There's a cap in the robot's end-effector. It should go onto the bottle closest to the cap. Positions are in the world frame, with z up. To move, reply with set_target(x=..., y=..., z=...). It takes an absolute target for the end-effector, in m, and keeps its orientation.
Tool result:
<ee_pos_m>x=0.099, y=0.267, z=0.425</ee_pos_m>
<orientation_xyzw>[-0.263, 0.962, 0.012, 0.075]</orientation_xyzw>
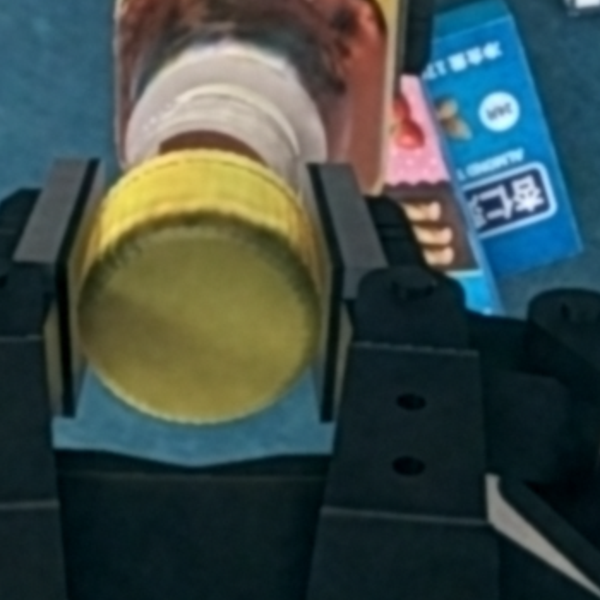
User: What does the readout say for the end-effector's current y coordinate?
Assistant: 0.267
